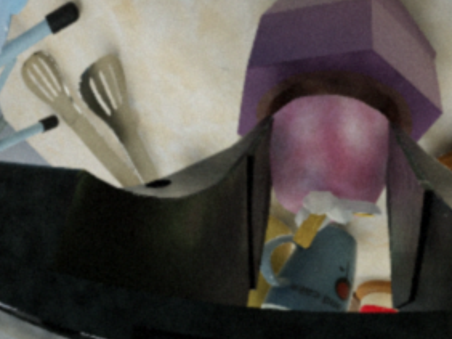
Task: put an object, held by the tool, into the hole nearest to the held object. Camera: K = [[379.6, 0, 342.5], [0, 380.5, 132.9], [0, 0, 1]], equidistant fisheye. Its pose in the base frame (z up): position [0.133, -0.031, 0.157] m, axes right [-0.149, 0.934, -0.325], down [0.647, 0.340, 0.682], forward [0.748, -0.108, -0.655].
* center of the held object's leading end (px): [330, 135]
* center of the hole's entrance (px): [333, 124]
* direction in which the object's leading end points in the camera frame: [0.04, -0.80, 0.60]
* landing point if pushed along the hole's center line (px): [331, 124]
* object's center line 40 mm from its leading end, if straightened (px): [325, 224]
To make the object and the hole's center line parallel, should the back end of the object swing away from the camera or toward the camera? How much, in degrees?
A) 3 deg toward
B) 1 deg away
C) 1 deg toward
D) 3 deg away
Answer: D
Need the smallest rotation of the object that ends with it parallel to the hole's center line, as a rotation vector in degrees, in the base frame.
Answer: [-1, 3, -1]
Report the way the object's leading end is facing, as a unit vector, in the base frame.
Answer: [-0.08, -0.30, -0.95]
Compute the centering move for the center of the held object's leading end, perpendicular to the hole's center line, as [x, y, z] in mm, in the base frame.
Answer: [0.3, 1.0, -0.4]
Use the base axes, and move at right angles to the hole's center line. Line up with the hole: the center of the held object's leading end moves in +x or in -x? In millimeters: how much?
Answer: 0 mm
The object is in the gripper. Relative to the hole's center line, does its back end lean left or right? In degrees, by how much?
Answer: 0 deg
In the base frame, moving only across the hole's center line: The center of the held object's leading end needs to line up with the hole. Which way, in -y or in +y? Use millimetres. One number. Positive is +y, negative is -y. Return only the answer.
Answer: +1
